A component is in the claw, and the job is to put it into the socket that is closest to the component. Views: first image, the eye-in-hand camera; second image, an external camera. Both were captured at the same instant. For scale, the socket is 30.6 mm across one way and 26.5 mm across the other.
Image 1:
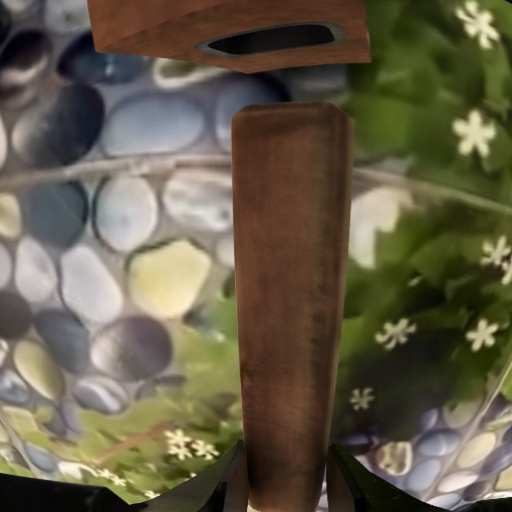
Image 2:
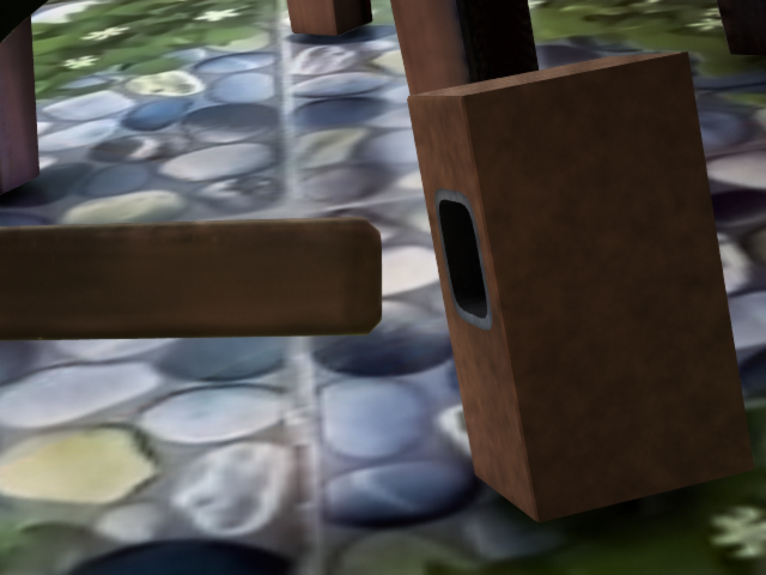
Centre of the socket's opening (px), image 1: [273, 40]
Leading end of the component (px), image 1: [295, 109]
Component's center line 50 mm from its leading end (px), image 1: [292, 281]
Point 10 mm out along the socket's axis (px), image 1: [278, 72]
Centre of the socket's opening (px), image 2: [462, 258]
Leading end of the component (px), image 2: [374, 274]
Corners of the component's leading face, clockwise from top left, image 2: [366, 221], [382, 224], [383, 331], [367, 321]
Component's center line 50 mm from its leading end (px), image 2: [150, 277]
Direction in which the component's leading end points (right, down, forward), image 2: [0.99, -0.01, 0.14]
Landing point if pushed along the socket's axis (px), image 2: [465, 255]
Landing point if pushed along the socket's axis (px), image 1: [286, 37]
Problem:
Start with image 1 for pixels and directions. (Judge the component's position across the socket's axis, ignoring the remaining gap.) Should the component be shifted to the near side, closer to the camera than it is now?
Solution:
No
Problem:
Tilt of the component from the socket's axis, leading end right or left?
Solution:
Right
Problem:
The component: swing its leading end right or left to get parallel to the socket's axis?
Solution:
Left
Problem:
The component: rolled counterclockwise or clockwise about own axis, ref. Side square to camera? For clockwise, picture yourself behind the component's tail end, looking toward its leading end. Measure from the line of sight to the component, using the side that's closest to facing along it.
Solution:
Counterclockwise
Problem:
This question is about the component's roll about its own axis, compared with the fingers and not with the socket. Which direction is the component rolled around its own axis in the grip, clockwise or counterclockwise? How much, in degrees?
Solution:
Counterclockwise, 16.6°
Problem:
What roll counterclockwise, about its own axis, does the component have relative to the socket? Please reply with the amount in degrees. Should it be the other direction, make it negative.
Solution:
2.8
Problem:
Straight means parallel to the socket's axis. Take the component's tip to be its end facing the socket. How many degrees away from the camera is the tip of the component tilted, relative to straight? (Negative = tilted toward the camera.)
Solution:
9.5°
